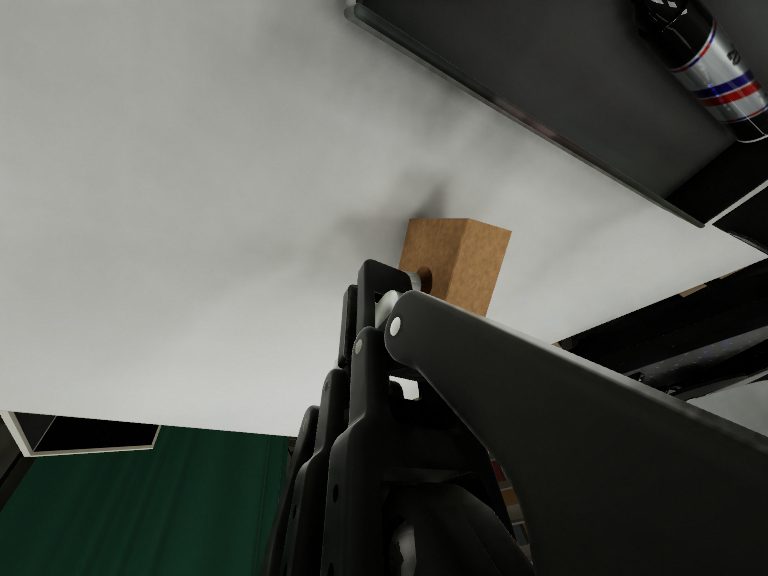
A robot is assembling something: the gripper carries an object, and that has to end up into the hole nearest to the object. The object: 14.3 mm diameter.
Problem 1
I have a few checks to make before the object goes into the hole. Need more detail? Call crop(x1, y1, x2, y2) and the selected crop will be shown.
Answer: crop(370, 240, 470, 340)
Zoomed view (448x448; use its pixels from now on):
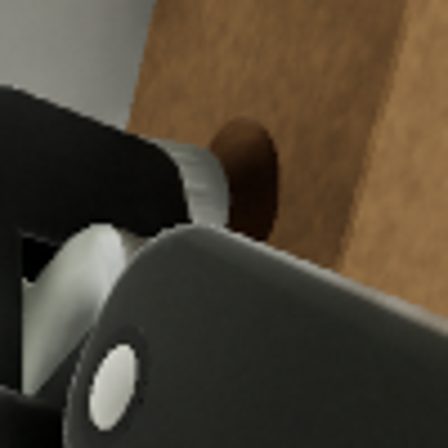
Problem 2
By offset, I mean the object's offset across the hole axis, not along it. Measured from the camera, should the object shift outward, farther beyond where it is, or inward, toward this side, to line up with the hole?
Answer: Outward
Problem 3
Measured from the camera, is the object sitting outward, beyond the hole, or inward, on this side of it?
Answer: Inward
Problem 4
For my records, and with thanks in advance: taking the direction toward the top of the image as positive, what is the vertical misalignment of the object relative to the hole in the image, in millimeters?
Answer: -1.8 mm
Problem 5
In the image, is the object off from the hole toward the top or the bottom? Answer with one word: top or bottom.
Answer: bottom
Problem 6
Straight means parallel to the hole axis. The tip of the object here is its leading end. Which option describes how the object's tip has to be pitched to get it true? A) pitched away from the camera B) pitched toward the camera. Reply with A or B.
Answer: B
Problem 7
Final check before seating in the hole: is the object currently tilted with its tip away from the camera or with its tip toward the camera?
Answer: It is tilted with its tip 13° away from the camera.
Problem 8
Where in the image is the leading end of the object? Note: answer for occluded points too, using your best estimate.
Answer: [186, 207]
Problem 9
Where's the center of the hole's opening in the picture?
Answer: [232, 198]
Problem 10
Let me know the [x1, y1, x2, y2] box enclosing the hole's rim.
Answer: [191, 117, 279, 279]
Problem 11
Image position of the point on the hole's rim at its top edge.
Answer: [244, 116]
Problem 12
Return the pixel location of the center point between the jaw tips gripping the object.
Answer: [28, 196]
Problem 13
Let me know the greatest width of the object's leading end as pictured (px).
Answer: 126 px
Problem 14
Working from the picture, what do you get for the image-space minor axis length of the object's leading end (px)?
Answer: 84 px
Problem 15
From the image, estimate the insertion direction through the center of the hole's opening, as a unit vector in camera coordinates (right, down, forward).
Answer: [0.92, 0.12, 0.38]
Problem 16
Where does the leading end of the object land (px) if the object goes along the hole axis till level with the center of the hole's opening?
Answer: [245, 215]
